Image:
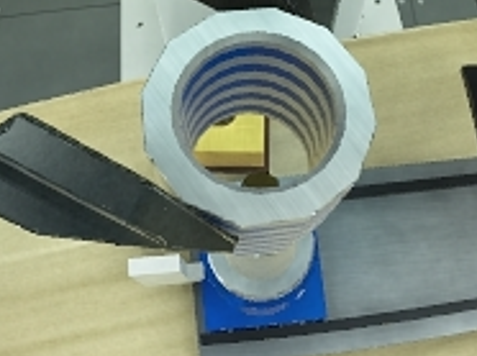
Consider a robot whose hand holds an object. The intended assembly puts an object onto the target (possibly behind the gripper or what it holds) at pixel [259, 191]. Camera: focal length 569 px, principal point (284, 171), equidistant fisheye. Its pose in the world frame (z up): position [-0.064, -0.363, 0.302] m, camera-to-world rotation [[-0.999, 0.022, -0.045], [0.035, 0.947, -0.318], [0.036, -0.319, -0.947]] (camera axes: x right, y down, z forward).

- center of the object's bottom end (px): (249, 170)
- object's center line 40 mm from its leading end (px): (258, 115)
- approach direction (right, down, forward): [-0.04, 0.32, 0.95]
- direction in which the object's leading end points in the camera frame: [-0.10, 0.28, 0.95]
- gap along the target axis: 6 mm
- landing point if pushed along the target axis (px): (249, 178)
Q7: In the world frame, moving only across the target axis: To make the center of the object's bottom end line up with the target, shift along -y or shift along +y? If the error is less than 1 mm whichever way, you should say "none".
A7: +y
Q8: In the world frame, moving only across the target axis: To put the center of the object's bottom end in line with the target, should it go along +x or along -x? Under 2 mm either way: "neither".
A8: -x
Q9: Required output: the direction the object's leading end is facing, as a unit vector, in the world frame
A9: [0.07, -0.04, -1.00]
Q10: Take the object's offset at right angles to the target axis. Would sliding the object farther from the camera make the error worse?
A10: Yes
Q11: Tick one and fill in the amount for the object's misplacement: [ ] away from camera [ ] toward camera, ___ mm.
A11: Away from camera, 4 mm
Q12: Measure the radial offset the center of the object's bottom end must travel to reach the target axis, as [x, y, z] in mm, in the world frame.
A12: [-2.8, 3.9, 0.0]
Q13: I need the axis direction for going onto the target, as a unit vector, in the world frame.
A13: [0.00, 0.00, -1.00]
